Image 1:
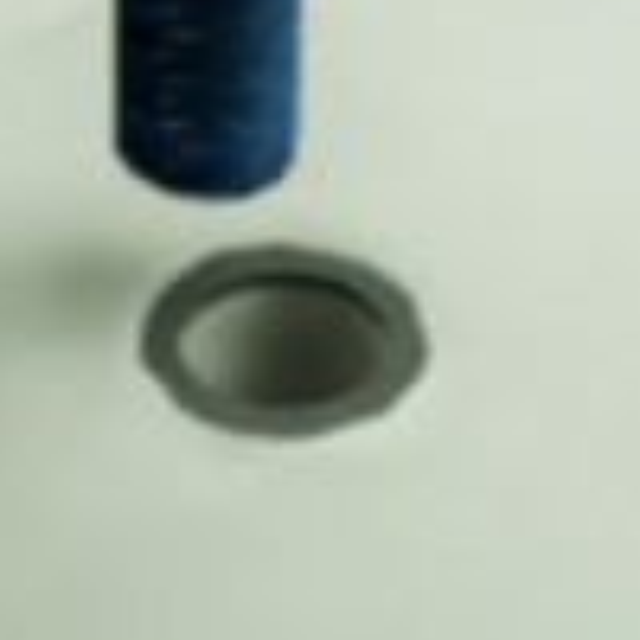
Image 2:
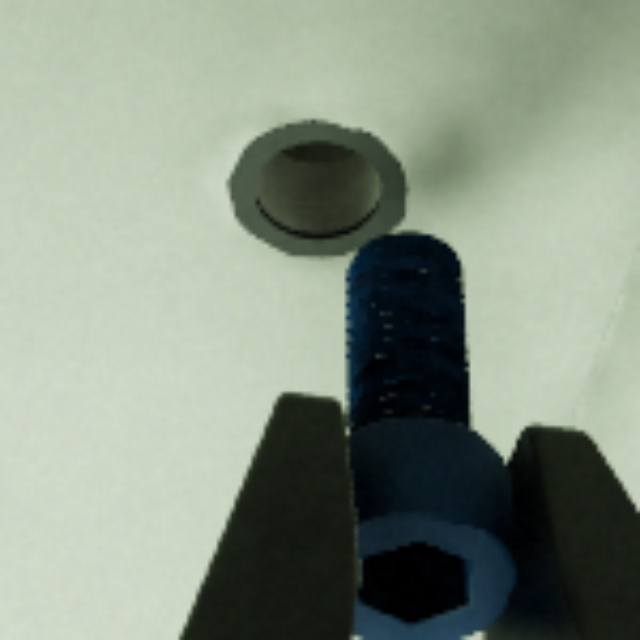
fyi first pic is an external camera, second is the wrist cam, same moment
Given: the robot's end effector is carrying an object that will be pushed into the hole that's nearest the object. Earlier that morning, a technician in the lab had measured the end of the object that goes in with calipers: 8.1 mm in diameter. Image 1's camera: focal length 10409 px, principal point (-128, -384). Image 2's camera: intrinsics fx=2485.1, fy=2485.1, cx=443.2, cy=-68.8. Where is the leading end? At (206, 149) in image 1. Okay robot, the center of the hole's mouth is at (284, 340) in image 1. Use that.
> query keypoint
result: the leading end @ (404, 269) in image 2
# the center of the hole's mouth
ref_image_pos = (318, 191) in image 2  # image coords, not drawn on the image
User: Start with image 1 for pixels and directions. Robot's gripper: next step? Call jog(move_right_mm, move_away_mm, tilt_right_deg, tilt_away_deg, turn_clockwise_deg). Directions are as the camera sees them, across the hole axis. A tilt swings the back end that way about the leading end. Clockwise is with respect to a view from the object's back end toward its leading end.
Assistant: jog(3.4, -5.3, -1, -1, 0)
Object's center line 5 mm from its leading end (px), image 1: (207, 61)
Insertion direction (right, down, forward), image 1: [0.02, 0.80, 0.60]
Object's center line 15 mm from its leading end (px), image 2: (409, 426)
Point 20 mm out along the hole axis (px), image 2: (316, 389)
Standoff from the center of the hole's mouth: 6.5 mm
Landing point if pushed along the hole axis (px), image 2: (402, 209)
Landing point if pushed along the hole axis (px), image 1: (207, 262)
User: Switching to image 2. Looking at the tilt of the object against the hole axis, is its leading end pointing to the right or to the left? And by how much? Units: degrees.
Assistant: 0°
